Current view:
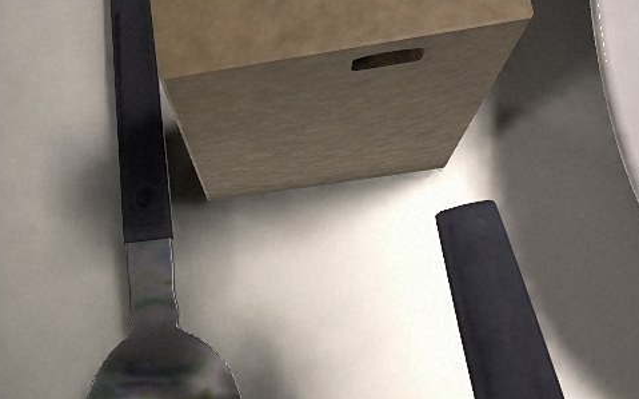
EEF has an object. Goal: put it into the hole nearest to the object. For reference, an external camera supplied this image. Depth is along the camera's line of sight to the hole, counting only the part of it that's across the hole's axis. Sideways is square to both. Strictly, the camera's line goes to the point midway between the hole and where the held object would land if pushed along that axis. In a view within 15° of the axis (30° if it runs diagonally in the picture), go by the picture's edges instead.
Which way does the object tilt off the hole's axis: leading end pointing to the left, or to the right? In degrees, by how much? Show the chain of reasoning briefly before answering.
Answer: Leading end at x=463, y=205
20 mm back along its center line: x=497, y=328
If it were straight, that would be at x=488, y=333
The difference has a component of 9.1 px to the right
At about 7.34 px/mm, that's 9.1 / 7.34 = 1.2 mm
Its back end leans asin(1.2 / 20) = 3° that way, so its leading end points to the left
Final answer: Left, 3 degrees
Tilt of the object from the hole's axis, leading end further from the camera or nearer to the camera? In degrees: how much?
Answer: Further, 10 degrees
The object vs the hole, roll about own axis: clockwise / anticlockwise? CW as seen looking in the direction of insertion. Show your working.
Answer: Across its leading end, its midline runs from x=433, y=212 to x=493, y=198
Matched to the hole, that would run from x=433, y=210 to x=493, y=200
So it's rolled about 12° anticlockwise
Final answer: Anticlockwise
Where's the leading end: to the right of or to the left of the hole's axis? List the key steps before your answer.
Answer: Leading end at x=463, y=205, hole at x=387, y=59
Gap along the axis ≈ 27.2 mm
Pushed straight in, it lands at x=431, y=46
Its miss has a component of 45.5 px to the right
Scale that way ≈ 6.44 px/mm
Offset = 45.5 / 6.44 = 7.1 mm
Final answer: Right
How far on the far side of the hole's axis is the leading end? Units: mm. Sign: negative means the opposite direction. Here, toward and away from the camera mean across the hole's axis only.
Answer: -0.6
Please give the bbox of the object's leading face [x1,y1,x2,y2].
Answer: [433, 195, 493, 216]
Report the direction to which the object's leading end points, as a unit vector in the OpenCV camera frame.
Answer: [-0.09, -0.91, 0.41]
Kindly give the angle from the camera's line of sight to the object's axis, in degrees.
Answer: 67 degrees
